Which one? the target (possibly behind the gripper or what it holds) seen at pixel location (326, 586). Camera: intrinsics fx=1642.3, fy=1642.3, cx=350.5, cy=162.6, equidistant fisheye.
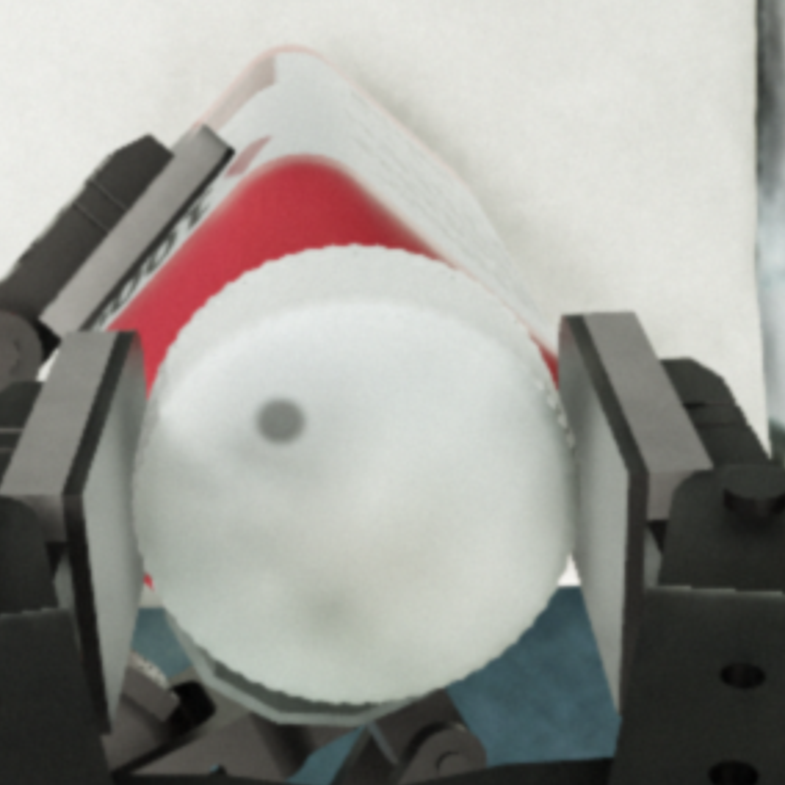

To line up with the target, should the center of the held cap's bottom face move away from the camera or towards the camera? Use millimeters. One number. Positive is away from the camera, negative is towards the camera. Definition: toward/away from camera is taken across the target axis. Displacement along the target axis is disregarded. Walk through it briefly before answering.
Leading end at [352, 441], target at [326, 586]
Gap along the axis ≈ 5.5 mm
Pushed straight on, it lands at [350, 422]
Its miss has a component of 161.5 px towards the camera
Scale that way ≈ 8.81 px/mm
Offset = 161.5 / 8.81 = 18.3 mm
Final answer: 18.3
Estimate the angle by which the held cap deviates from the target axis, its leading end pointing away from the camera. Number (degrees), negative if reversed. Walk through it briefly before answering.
Leading end at [352, 441]
10 mm back along its center line: [355, 482]
If it were straight, that would be at [357, 480]
The difference has a component of 1.8 px away from the camera
At about 9.89 px/mm, that's 1.8 / 9.89 = 0.2 mm
Its tail end leans asin(0.2 / 10) = 1° that way, so its leading end points towards the camera
Final answer: -1
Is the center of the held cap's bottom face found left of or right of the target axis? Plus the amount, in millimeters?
right, 3.9 mm
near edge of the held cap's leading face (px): [337, 242]
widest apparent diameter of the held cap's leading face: 414 px
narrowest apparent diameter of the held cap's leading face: 380 px
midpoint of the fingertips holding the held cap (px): [354, 438]
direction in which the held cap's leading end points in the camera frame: [-0.03, -0.21, 0.98]
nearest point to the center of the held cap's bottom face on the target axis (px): [327, 609]
